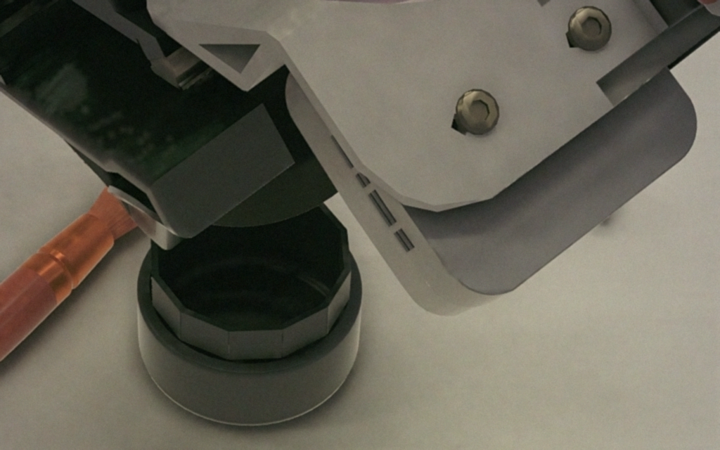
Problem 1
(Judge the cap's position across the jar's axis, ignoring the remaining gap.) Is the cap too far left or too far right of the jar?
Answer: right
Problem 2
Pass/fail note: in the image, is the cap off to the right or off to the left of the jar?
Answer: Off to the right
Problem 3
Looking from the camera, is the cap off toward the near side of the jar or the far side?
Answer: Far side
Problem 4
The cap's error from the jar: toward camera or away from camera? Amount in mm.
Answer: Away from camera, 2.0 mm.
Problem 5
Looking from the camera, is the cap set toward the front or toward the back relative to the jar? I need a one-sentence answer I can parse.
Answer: It is set toward the back.
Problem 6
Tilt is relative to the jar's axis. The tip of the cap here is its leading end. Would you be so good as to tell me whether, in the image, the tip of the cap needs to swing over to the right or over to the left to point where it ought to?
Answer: It needs to swing 16° over to the left.
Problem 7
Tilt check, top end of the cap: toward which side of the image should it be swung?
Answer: Right
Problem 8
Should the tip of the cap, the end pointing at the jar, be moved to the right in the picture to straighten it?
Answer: No
